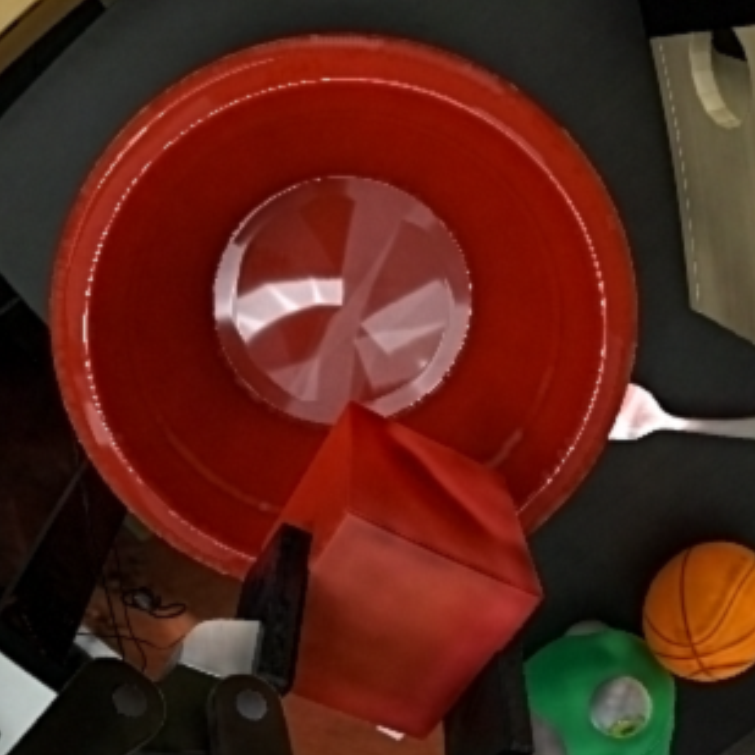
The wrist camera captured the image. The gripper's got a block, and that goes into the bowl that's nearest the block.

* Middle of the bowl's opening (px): (349,354)
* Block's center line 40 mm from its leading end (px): (402,608)
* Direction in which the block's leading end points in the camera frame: [-0.12, -0.22, 0.97]
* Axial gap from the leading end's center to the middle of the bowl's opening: 32.6 mm
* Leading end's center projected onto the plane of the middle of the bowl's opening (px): (372,453)
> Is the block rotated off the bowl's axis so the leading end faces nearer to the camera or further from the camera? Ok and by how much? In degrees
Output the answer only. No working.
0°
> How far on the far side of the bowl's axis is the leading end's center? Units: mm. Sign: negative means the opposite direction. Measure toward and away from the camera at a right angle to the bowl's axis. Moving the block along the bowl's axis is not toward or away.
31.8
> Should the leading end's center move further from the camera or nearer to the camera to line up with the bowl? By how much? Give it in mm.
Nearer, 31.8 mm
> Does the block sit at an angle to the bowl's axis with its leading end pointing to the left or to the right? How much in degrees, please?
Left, 1°
